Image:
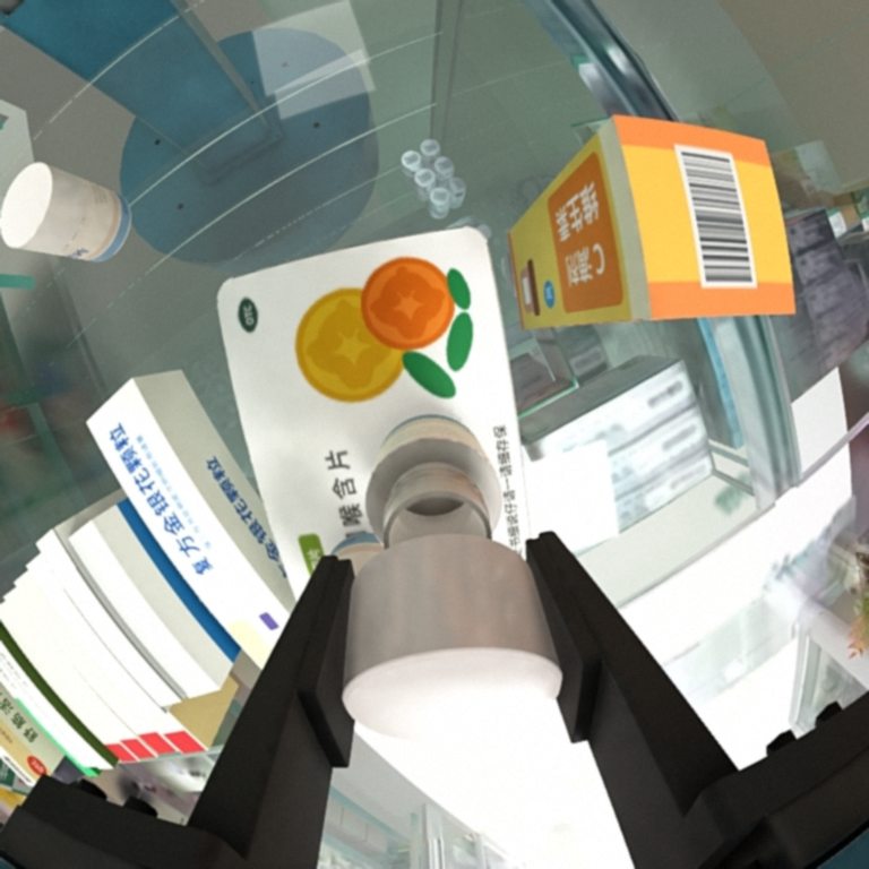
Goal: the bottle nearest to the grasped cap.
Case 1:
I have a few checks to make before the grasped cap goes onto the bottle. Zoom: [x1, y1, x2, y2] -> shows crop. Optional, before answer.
[250, 390, 630, 770]
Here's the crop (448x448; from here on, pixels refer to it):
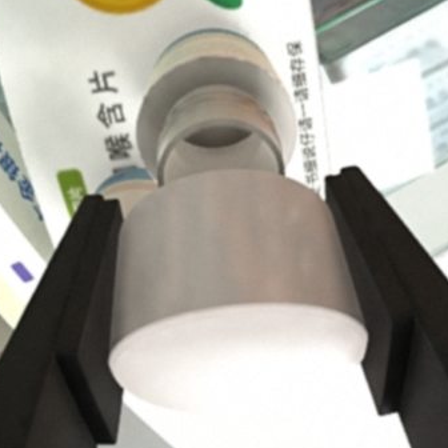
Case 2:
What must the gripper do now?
Swing the grasped cap's rear end 18° closer to the camera, pivoting on its leading end. Shift the grasped cap 8.1 mm closer to the camera. Then push it straight on.
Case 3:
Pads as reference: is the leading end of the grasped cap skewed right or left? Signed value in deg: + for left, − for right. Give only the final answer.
0
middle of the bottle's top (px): (221, 178)
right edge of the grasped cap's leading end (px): (333, 232)
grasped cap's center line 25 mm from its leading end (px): (240, 365)
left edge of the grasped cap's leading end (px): (120, 253)
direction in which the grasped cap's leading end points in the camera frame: [-0.06, -0.50, 0.87]
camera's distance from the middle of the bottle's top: 10.4 cm
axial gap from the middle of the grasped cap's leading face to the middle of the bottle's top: 12.5 mm
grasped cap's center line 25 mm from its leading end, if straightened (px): (236, 338)
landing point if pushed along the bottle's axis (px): (224, 212)
